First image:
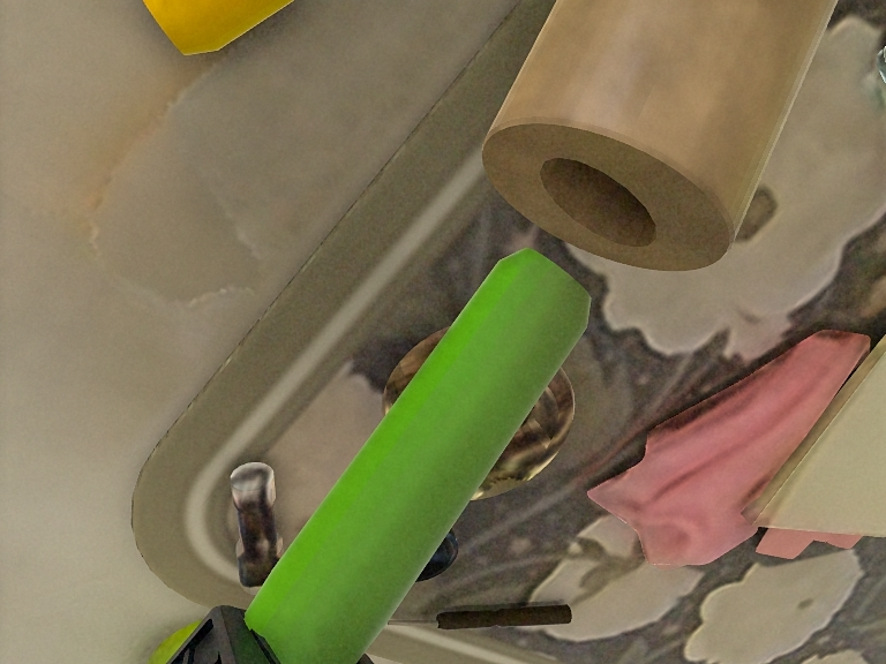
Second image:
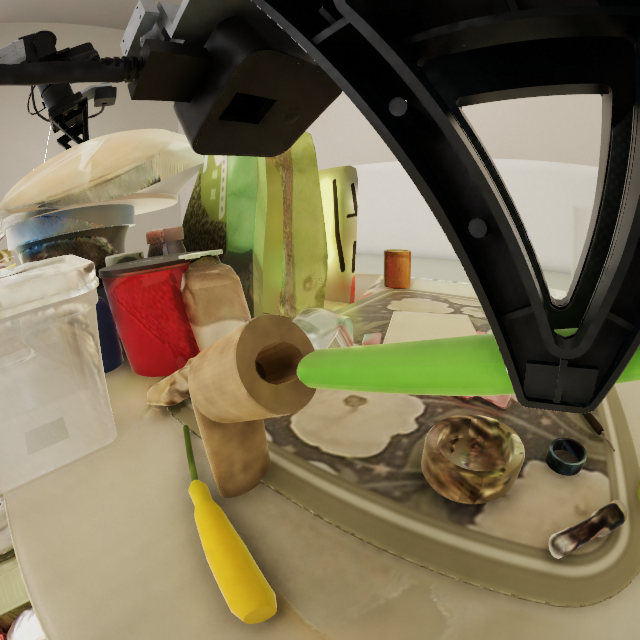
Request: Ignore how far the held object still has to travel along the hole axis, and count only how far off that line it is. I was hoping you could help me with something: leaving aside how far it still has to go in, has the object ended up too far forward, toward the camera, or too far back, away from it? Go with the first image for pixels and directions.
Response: back
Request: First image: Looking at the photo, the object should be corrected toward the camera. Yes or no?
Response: Yes
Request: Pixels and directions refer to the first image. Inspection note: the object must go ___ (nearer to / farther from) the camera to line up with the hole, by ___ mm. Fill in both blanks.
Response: Nearer to, 6 mm
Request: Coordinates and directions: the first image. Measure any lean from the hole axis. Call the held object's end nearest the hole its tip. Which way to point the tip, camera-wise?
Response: Away from the camera.
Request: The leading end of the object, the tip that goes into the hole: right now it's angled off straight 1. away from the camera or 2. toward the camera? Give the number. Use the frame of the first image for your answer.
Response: 2
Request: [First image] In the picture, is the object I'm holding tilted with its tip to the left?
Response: No
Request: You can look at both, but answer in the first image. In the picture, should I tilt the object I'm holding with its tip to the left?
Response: Yes
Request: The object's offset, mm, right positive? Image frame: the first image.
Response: -1 mm
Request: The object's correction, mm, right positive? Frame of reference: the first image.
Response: 1 mm
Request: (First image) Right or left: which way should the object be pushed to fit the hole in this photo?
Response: It should be pushed to the right.
